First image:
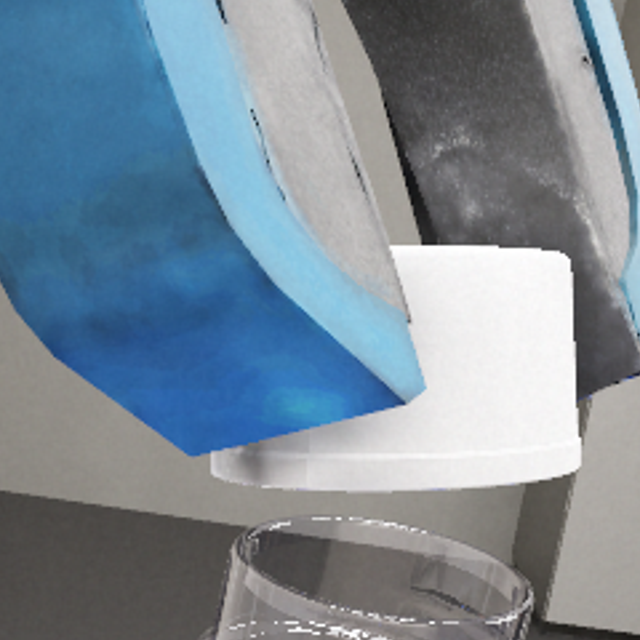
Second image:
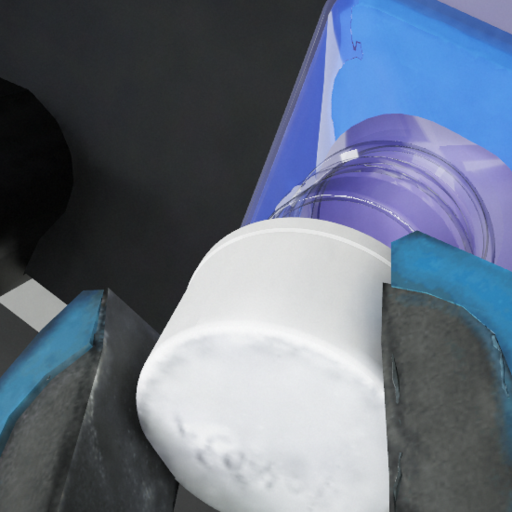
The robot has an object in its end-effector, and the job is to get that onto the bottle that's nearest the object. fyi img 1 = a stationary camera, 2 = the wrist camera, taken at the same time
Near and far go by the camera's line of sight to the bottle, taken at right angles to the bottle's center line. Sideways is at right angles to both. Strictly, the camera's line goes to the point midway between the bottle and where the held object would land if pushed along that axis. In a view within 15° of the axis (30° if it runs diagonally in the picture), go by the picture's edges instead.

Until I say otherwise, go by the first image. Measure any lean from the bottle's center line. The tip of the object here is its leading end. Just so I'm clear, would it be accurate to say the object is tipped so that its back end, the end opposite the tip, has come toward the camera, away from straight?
No
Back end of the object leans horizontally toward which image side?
Left
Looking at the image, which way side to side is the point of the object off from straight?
Right
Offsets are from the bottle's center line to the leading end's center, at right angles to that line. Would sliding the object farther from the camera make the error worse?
Yes
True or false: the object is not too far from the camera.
False
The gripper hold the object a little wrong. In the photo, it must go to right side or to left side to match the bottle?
Right side
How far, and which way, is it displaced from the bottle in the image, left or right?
0.8 mm left
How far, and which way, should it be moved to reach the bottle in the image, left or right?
0.8 mm right
